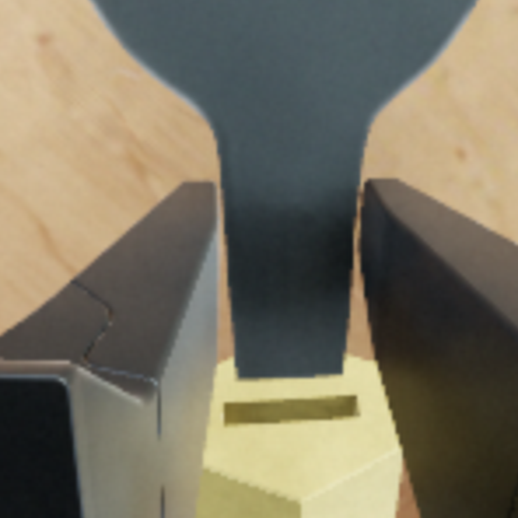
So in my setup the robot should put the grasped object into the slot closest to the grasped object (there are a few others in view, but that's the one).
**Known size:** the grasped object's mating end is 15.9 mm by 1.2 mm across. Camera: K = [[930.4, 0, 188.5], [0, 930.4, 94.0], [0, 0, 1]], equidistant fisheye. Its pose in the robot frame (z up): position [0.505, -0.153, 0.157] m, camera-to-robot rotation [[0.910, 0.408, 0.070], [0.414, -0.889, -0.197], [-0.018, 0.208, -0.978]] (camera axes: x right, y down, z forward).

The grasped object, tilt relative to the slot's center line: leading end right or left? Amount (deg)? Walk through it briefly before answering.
Leading end at [289, 376]
30 mm back along its center line: [289, 173]
If it were straight, that would be at [289, 182]
The difference has a component of 0.6 px right
At about 8.57 px/mm, that's 0.6 / 8.57 = 0.1 mm
Its tail end leans asin(0.1 / 30) = 0° that way
Answer: 0°

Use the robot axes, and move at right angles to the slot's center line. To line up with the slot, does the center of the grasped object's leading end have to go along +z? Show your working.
Move right ≈ 0.3 mm, along [0.89, 0.45, 0.08]
Move farther from the camera ≈ 4.7 mm, along [-0.03, 0.24, -0.97]
z: 0.3 × 0.08 + 4.7 × -0.97 = -4.5 mm
Answer: no

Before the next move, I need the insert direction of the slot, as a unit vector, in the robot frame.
[0.45, -0.86, -0.22]

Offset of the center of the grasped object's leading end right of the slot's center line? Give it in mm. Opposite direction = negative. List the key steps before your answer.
Leading end at [289, 376], slot at [291, 410]
Gap along the axis ≈ 11.0 mm
Pushed straight in, it lands at [289, 433]
Its miss has a component of 2.0 px left
Scale that way ≈ 7.04 px/mm
Offset = 2.0 / 7.04 = 0.3 mm
Answer: -0.3

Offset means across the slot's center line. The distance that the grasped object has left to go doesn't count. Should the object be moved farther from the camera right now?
Yes

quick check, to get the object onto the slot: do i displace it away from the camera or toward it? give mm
away from the camera, 4.7 mm

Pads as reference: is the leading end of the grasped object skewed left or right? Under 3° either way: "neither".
neither

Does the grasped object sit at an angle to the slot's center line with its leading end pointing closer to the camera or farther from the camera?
closer
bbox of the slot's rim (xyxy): [223, 394, 360, 425]
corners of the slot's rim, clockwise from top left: [223, 402], [356, 394], [360, 417], [223, 425]
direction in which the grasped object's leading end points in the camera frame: [0.05, 0.94, 0.35]
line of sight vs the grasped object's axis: 52°
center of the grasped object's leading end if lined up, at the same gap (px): [291, 353]
